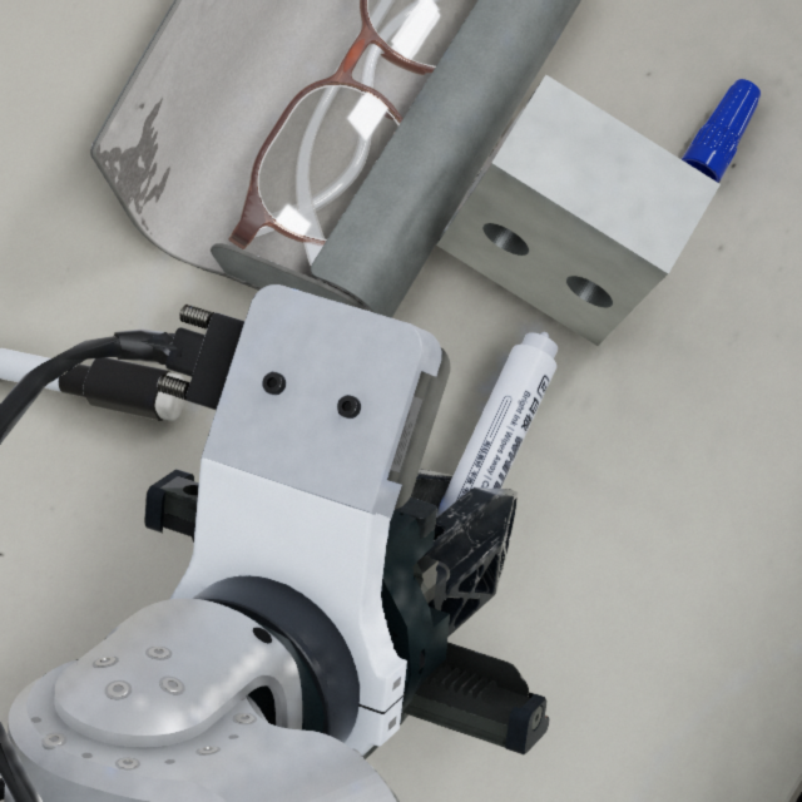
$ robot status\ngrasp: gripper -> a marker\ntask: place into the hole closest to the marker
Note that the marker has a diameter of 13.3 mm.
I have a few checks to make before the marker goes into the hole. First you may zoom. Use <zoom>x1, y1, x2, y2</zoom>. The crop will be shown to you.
<zoom>370, 150, 710, 490</zoom>
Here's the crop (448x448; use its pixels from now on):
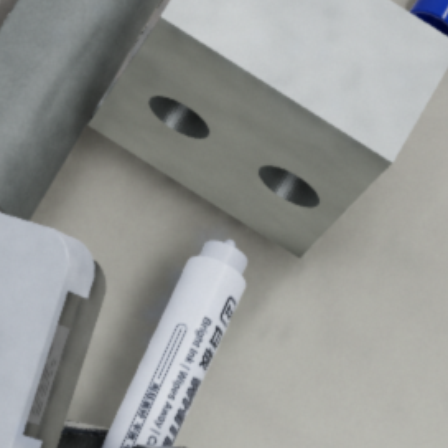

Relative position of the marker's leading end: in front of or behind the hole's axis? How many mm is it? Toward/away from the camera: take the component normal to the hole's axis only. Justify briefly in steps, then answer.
Leading end at (232, 240), hole at (289, 186)
Gap along the axis ≈ 19.8 mm
Pushed straight in, it lands at (276, 165)
Its miss has a component of 11.4 px toward the viewer
Scale that way ≈ 1.8 px/mm
Offset = 11.4 / 1.8 = 6.3 mm
Answer: In front, 6.3 mm

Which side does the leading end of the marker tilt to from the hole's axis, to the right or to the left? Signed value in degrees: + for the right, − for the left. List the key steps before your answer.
Leading end at (232, 240)
30 mm back along its center line: (176, 360)
If it were straight, that would be at (163, 356)
The difference has a component of 13.5 px to the right
At about 4.79 px/mm, that's 13.5 / 4.79 = 2.8 mm
Its back end leans asin(2.8 / 30) = 5° that way, so its leading end points to the left
Answer: -5

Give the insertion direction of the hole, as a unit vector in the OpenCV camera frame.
[0.49, -0.81, 0.32]

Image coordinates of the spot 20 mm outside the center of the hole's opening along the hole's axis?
(244, 261)

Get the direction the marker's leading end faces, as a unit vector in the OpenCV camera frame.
[0.40, -0.84, 0.36]

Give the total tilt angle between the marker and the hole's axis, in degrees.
6°

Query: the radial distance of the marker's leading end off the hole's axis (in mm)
7.8 mm
